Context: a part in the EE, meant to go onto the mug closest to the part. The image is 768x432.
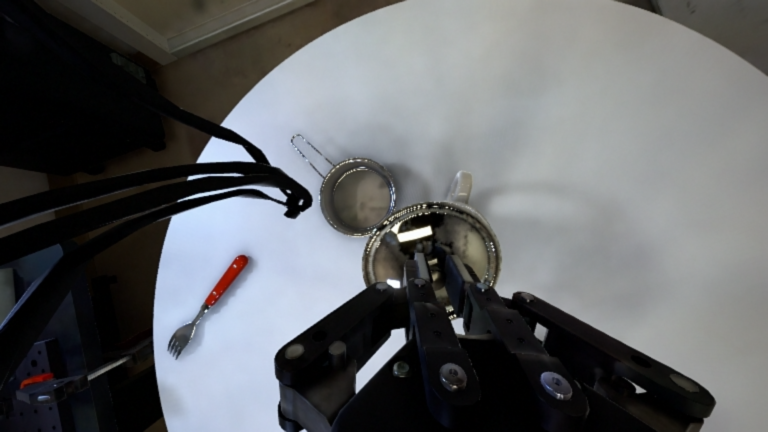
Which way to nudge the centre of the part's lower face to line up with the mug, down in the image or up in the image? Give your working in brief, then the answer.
Leading end at (430, 266), mug at (448, 245)
Gap along the axis ≈ 49.0 mm
Pushed straight on, it lands at (427, 256)
Its miss has a component of 11.4 px down in the image
Scale that way ≈ 1.1 px/mm
Offset = 11.4 / 1.1 = 10.4 mm
Answer: up

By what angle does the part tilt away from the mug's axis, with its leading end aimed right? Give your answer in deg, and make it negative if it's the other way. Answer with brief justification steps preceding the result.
Leading end at (430, 266)
10 mm back along its center line: (432, 273)
If it were straight, that would be at (430, 269)
The difference has a component of 1.5 px right
At about 1.5 px/mm, that's 1.5 / 1.5 = 1.0 mm
Its back end leans asin(1.0 / 10) = 6° that way, so its leading end points left
Answer: -6

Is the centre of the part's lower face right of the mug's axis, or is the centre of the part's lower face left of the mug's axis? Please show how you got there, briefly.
Leading end at (430, 266), mug at (448, 245)
Gap along the axis ≈ 49.0 mm
Pushed straight on, it lands at (427, 256)
Its miss has a component of 20.6 px left
Scale that way ≈ 1.12 px/mm
Offset = 20.6 / 1.12 = 18.4 mm
Answer: left

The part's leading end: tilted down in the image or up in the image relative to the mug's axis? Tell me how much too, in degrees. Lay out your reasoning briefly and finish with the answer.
Leading end at (430, 266)
10 mm back along its center line: (432, 273)
If it were straight, that would be at (430, 269)
The difference has a component of 5.0 px down in the image
At about 1.48 px/mm, that's 5.0 / 1.48 = 3.4 mm
Its back end leans asin(3.4 / 10) = 20° that way, so its leading end points up in the image
Answer: up, 20 degrees

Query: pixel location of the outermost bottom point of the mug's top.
(448, 291)

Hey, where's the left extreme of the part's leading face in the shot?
(371, 268)

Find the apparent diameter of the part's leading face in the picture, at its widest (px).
120 px

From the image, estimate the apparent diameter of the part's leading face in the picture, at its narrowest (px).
104 px

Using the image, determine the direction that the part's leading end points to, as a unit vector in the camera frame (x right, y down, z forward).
[0.03, -0.32, 0.95]
